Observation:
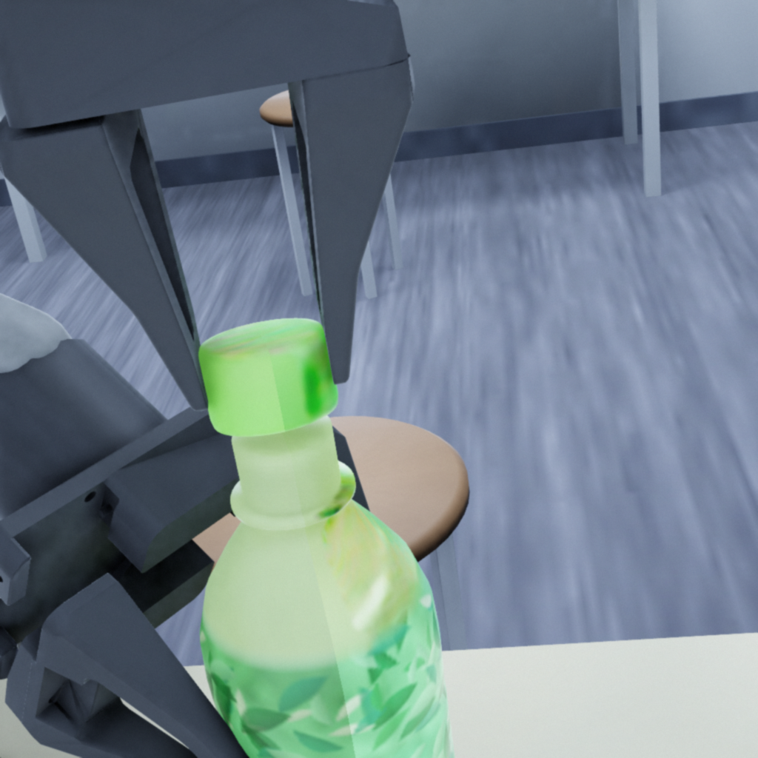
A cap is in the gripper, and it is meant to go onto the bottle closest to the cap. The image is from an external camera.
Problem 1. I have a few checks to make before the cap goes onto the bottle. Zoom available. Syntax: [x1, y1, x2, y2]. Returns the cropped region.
[130, 290, 350, 510]
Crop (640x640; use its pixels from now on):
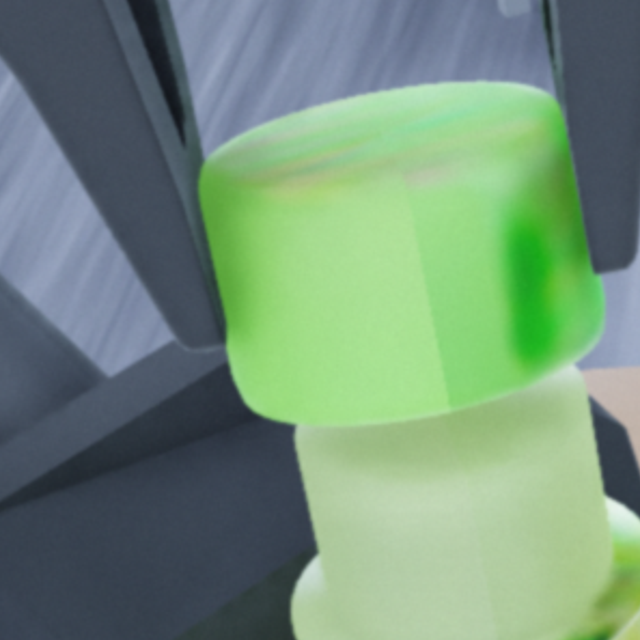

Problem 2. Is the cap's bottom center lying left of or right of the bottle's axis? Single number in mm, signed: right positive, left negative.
-0.4

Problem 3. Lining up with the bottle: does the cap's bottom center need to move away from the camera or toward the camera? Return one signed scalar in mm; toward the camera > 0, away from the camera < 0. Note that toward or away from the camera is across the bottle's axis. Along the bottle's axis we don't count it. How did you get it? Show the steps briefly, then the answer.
Bottom at (423, 355), bottle at (440, 410)
Gap along the axis ≈ 7.3 mm
Pushed straight on, it lands at (439, 433)
Its miss has a component of 22.2 px toward the camera
Scale that way ≈ 6.02 px/mm
Offset = 22.2 / 6.02 = 3.7 mm
Answer: -3.7

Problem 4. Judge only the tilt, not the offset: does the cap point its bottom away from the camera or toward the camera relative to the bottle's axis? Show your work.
If it were straight, the cap would be seen about 62° from end-on
It's seen about 72° from end-on
Its top leans 72 - 62 = 10° away from the camera, so its bottom points toward the camera
Answer: toward

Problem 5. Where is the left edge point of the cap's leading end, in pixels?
(237, 393)

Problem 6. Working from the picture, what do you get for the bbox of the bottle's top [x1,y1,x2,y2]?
[294, 337, 586, 490]

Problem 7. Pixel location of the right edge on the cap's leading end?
(607, 318)

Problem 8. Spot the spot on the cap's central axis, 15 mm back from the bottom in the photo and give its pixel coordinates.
(387, 178)

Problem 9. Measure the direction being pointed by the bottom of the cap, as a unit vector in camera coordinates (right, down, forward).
[0.16, 0.94, 0.30]

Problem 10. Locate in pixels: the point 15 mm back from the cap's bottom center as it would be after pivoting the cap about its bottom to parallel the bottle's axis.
(389, 189)
